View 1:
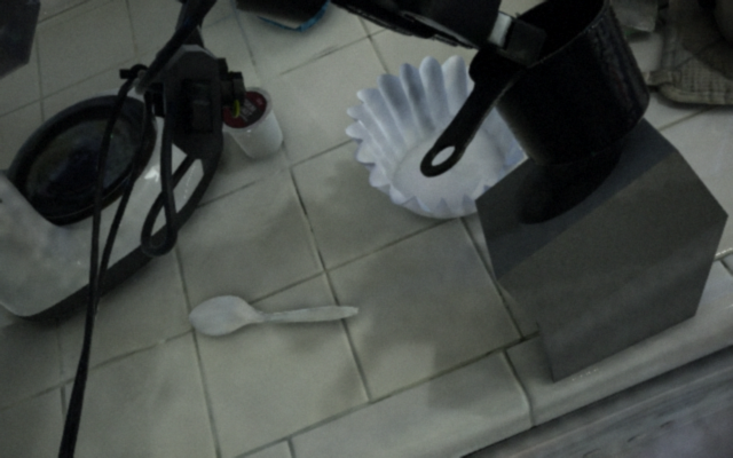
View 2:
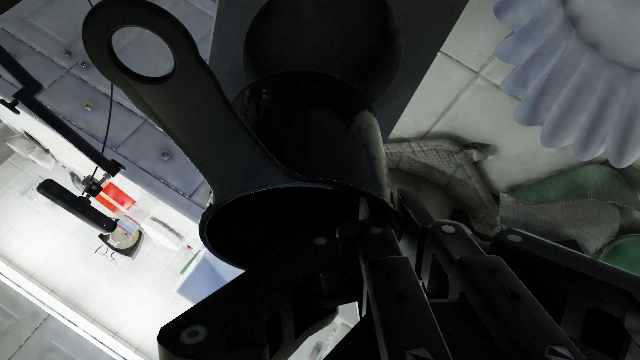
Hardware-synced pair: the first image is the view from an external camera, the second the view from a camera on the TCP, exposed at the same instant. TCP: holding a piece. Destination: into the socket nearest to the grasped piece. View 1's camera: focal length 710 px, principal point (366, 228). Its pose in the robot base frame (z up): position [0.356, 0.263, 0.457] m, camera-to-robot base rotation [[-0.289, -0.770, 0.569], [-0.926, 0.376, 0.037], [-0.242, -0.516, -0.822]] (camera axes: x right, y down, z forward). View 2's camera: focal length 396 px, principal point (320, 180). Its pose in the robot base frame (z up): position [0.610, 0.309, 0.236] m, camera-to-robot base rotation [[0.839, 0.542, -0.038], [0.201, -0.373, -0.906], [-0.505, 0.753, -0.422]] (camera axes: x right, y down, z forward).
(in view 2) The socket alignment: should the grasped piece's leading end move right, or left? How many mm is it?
Right, 15.9 mm
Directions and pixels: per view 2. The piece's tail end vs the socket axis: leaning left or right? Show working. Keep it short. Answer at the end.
Leading end at (302, 126)
50 mm back along its center line: (301, 217)
If it were straight, that would be at (315, 207)
The difference has a component of 16.3 px left
At about 2.53 px/mm, that's 16.3 / 2.53 = 6.4 mm
Its tail end leans asin(6.4 / 50) = 7° that way, so its leading end points right
Answer: Left
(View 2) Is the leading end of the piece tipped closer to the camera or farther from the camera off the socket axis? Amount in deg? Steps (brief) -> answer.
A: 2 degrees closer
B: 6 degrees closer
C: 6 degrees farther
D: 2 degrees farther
Leading end at (302, 126)
50 mm back along its center line: (301, 217)
If it were straight, that would be at (315, 207)
The difference has a component of 8.2 px farther from the camera
At about 1.58 px/mm, that's 8.2 / 1.58 = 5.2 mm
Its tail end leans asin(5.2 / 50) = 6° that way, so its leading end points closer to the camera
Answer: B
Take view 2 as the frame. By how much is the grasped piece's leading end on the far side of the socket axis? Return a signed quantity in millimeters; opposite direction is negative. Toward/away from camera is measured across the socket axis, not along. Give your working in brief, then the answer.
View 2: leading end at (302, 126), socket at (323, 61)
View 1: leading end at (587, 125), socket at (564, 175)
Let g be the gap along the axis, d the offset away from view 2's camera, and s the offset to the right in view 2
s ≈ -15.9 mm
In view 2 it looks 25.9 mm out along the axis: 0.52 g + 0.85 d + 0.07 s = 25.9
In view 1 it looks 13.1 mm out along the axis: 0.9 g + 0.18 d + 0.4 s = 13.1
Solving: g = 17.4 mm, d = 21.1 mm
Answer: 21.1
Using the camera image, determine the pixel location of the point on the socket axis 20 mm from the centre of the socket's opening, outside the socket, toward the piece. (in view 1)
(543, 150)
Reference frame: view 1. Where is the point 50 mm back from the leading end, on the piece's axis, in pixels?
(545, 49)
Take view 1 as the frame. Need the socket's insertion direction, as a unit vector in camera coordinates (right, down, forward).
[0.68, 0.66, 0.32]
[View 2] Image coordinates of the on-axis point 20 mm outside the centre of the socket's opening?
(330, 85)
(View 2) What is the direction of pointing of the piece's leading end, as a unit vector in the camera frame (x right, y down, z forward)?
[-0.02, -0.81, 0.59]
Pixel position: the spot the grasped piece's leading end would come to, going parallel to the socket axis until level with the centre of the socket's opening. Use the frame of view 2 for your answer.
(299, 104)
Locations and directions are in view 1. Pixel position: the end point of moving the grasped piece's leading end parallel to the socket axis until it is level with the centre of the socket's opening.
(605, 148)
